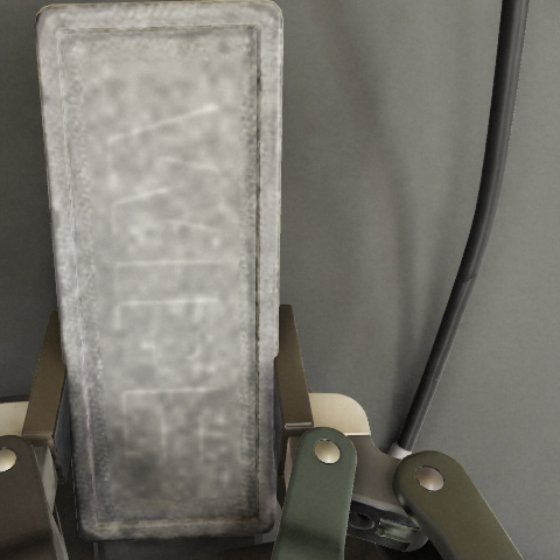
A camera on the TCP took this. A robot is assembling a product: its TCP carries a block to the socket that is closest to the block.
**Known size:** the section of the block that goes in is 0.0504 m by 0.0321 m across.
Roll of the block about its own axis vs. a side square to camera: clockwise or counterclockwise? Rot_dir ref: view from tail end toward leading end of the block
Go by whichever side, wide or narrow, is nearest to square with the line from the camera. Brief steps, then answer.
Across its leading end, its midline runs from [90, 506] to [265, 500]
Square to the camera, that would run from [90, 508] to [264, 499]
So it's rolled about 2° clockwise
Answer: Clockwise

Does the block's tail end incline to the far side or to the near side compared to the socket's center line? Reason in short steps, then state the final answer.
Leading end at [178, 503]
50 mm back along its center line: [171, 334]
If it were straight, that would be at [173, 338]
The difference has a component of 4.6 px to the far side
At about 1.6 px/mm, that's 4.6 / 1.6 = 2.9 mm
Its tail end leans asin(2.9 / 50) = 3° that way, so its leading end points to the near side
Answer: Far side

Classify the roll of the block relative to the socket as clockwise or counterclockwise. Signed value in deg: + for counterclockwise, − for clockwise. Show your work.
Across its leading end, its midline runs from [90, 506] to [265, 500]
Matched to the socket, that would run from [90, 517] to [261, 491]
So it's rolled about 11° clockwise
Answer: -11

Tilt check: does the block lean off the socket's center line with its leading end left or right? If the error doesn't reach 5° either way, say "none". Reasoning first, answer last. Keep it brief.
Leading end at [178, 503]
50 mm back along its center line: [171, 334]
If it were straight, that would be at [173, 338]
The difference has a component of 2.4 px left
At about 3.96 px/mm, that's 2.4 / 3.96 = 0.6 mm
Its tail end leans asin(0.6 / 50) = 1° that way, so its leading end points right
Answer: none

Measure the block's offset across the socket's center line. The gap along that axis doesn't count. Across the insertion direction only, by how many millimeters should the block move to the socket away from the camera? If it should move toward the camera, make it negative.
-1.5 mm

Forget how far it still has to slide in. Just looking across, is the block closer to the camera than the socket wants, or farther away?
farther away
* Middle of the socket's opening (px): [186, 511]
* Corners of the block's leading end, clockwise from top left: [98, 474], [258, 469], [273, 538], [81, 545]
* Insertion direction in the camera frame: [0.01, 0.95, 0.32]
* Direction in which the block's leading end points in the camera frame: [0.03, 0.96, 0.26]
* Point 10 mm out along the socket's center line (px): [186, 481]
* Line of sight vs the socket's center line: 51°
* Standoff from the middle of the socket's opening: 1.4 mm
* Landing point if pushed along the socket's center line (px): [178, 508]
